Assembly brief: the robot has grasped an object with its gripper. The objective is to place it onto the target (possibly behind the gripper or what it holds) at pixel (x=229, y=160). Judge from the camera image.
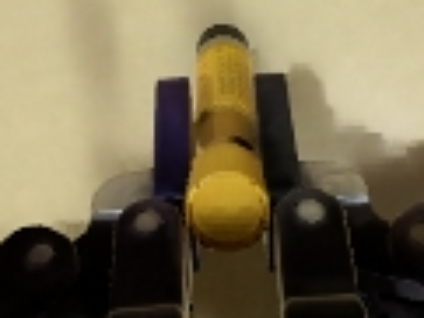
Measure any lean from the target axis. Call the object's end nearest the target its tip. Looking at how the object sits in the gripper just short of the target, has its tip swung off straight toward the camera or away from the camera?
Its tip has swung 9° away from the camera.

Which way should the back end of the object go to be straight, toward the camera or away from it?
Away from the camera, by 9°.

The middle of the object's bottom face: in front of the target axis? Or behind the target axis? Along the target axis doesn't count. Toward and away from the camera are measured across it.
in front

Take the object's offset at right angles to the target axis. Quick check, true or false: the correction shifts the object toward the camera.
False
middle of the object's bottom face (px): (226,180)
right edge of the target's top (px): (257,158)
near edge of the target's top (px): (228,135)
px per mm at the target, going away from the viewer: 4.2
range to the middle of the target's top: 18.1 cm
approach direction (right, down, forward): [0.01, -0.31, 0.95]
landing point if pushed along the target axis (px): (224,147)
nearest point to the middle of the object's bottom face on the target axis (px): (231,194)
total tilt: 9°
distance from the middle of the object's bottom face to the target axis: 0.003 m
